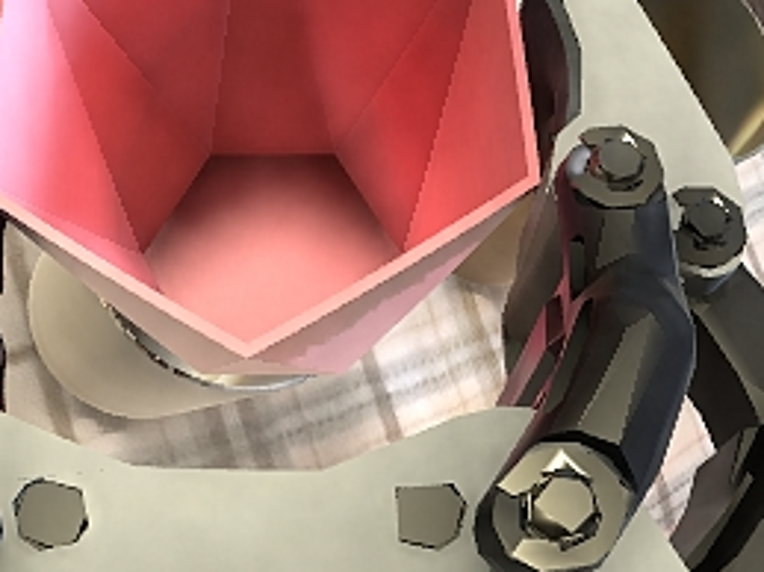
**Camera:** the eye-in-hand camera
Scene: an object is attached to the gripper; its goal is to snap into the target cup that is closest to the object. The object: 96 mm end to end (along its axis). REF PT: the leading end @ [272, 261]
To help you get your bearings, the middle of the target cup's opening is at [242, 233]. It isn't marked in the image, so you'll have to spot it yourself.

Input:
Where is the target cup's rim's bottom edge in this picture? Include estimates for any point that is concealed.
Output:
[242, 388]

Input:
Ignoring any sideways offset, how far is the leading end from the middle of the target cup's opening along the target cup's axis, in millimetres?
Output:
19 mm

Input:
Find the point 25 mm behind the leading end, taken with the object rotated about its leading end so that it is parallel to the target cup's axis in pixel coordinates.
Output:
[324, 228]

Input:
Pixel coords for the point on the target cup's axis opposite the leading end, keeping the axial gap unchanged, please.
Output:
[274, 209]

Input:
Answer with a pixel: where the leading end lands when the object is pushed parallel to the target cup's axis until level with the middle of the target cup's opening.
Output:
[239, 280]

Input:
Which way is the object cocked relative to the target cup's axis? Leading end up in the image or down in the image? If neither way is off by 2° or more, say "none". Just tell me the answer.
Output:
none

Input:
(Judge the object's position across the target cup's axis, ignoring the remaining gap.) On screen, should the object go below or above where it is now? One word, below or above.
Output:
above

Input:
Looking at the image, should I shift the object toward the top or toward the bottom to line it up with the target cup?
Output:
Shift it toward the top of the image.

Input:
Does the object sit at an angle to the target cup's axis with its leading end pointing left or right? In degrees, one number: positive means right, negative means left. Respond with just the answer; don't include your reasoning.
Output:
24

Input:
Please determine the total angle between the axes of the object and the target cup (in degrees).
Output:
24
